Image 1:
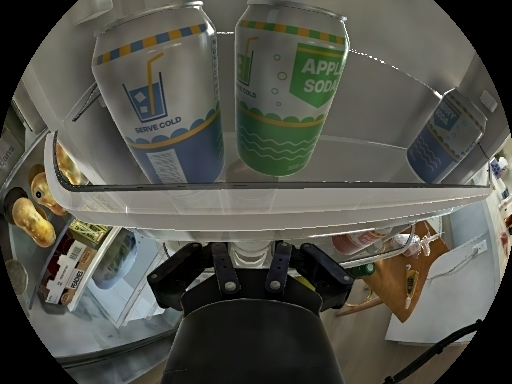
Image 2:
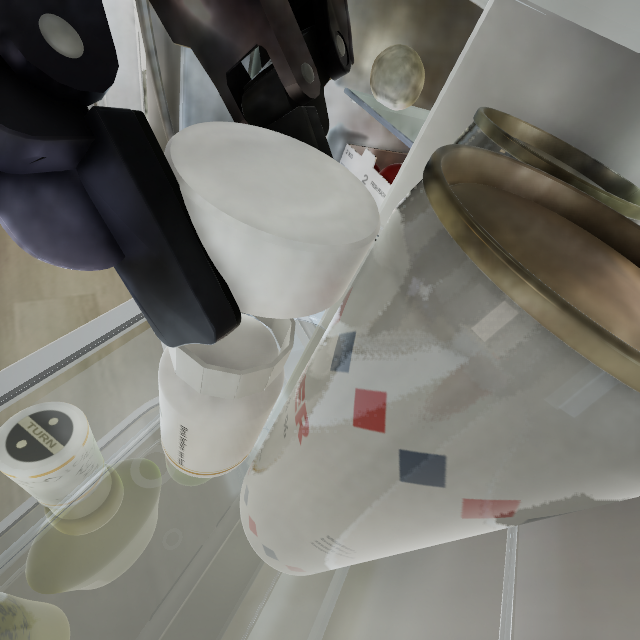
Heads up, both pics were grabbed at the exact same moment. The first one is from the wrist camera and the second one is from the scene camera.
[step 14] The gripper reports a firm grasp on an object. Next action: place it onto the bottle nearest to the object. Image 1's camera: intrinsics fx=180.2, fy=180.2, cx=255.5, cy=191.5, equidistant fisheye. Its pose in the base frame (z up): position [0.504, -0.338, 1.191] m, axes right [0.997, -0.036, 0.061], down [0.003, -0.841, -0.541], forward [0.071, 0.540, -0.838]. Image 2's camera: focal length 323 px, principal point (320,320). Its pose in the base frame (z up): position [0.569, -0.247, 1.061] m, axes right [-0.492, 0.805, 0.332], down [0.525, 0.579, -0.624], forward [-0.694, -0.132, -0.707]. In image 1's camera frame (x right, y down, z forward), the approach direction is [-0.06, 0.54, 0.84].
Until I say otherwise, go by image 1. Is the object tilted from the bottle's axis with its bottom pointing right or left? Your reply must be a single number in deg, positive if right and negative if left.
+1
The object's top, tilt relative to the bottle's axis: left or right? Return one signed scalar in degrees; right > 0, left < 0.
-1
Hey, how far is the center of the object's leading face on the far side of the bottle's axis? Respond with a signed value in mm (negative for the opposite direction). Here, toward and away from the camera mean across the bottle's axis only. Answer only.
+2.6
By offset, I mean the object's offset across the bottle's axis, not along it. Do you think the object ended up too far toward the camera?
No
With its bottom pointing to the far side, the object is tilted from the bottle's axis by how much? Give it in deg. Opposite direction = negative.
-1
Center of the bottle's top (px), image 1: (250,246)
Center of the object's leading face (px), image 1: (251,236)
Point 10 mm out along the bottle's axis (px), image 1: (250,244)
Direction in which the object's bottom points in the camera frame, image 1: [-0.04, 0.55, 0.83]
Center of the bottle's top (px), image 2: (236,320)
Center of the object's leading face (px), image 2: (263,248)
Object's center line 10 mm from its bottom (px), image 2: (274,212)
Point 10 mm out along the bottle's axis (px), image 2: (242,298)
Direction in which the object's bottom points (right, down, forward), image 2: [-0.35, 0.62, 0.70]
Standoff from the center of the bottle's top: 30.4 mm
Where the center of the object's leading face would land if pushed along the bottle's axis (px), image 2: (242,325)
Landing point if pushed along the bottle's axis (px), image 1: (250,244)
